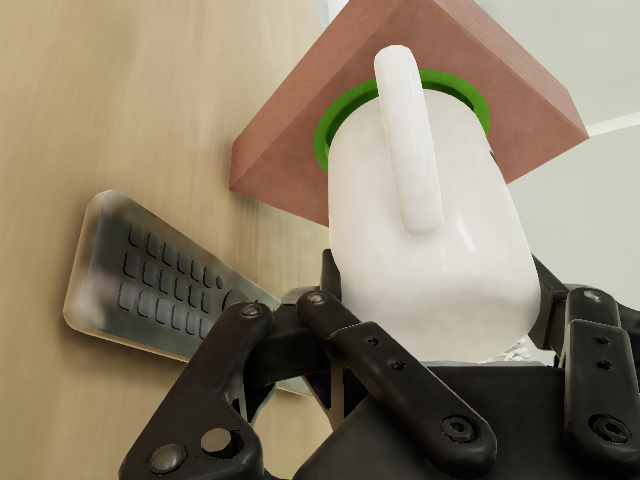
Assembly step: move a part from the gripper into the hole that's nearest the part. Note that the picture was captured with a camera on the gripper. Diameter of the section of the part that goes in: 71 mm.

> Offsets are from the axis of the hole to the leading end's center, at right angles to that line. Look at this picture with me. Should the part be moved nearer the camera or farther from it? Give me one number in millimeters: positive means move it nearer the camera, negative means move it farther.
-3.2 mm
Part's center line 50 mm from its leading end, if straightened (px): (420, 251)
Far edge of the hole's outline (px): (407, 186)
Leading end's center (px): (404, 157)
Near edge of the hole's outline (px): (389, 83)
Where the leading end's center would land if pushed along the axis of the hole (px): (401, 137)

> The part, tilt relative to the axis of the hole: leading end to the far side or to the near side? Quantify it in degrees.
Far side, 11 deg

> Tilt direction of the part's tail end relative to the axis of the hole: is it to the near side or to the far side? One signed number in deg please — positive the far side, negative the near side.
-11
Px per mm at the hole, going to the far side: 1.4
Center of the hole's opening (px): (399, 142)
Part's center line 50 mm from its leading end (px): (420, 237)
